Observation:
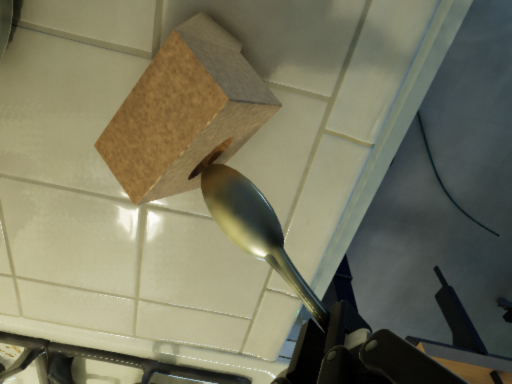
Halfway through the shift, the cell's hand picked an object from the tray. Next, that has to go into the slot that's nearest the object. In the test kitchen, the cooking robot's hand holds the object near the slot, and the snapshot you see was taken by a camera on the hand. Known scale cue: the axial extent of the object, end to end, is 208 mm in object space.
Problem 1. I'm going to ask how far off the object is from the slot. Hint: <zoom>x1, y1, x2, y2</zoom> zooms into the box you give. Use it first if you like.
<zoom>70, 30, 380, 340</zoom>
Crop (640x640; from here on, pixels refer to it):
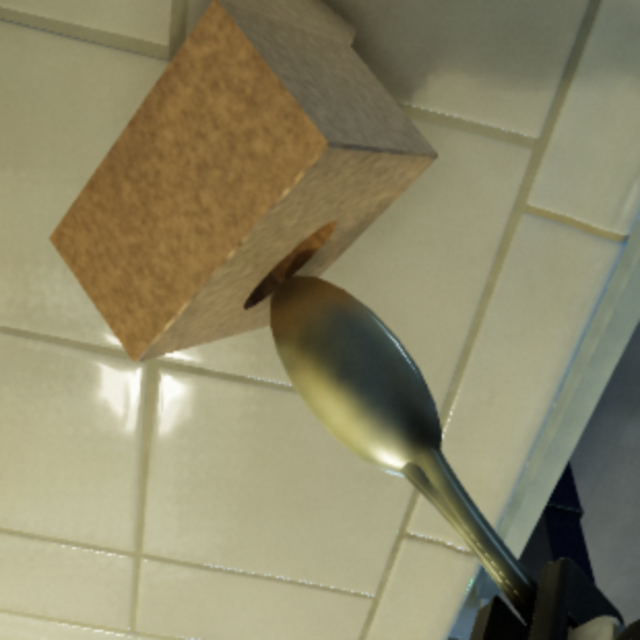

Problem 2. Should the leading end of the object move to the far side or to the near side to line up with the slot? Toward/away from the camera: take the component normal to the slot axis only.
near side

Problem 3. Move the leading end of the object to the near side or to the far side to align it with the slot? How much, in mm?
5.9 mm to the near side

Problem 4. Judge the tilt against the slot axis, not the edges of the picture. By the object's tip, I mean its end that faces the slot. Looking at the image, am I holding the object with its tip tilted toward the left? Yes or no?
Yes

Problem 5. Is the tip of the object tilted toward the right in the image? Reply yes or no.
no
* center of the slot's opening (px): (289,266)
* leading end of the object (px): (279,283)
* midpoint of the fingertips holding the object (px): (550,612)
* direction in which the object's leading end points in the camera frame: [-0.62, -0.78, 0.10]
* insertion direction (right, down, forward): [-0.60, -0.79, 0.15]
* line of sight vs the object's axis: 76 deg
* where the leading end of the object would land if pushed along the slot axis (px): (278,282)
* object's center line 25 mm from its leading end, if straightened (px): (337,362)
